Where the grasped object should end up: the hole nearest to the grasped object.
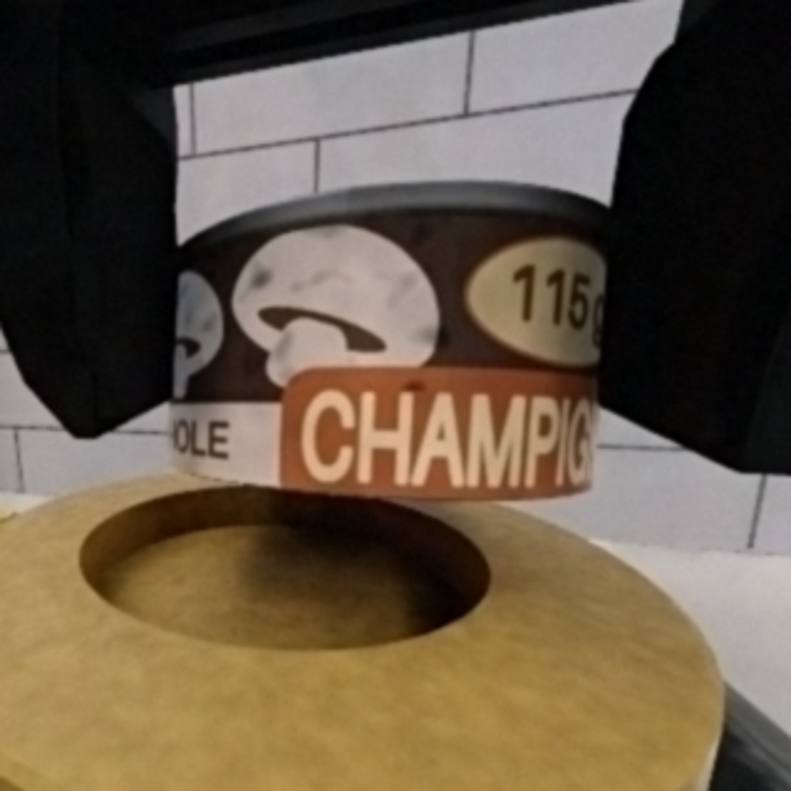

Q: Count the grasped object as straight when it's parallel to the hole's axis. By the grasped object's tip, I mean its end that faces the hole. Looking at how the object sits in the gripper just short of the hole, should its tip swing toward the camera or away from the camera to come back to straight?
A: Its tip should swing 7° away from the camera.

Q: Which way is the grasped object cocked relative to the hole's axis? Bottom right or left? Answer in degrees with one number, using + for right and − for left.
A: -1

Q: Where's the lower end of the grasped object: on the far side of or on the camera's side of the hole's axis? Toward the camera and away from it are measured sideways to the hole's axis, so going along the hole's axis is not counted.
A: Far side

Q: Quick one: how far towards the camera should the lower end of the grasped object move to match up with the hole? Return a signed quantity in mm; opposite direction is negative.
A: 4

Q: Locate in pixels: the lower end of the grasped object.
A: x=352, y=467

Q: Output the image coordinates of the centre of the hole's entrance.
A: x=273, y=533

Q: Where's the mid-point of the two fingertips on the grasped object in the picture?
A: x=356, y=427

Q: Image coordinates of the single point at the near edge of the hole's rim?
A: x=243, y=647

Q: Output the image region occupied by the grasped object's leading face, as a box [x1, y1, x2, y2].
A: [167, 452, 591, 502]

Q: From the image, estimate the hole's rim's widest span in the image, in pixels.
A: 411

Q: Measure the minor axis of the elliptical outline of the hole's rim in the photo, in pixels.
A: 164

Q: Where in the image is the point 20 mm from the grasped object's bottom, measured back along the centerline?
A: x=358, y=349

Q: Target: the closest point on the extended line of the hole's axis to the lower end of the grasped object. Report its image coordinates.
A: x=274, y=469

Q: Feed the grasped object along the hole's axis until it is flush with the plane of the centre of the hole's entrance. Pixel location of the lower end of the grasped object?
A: x=349, y=530
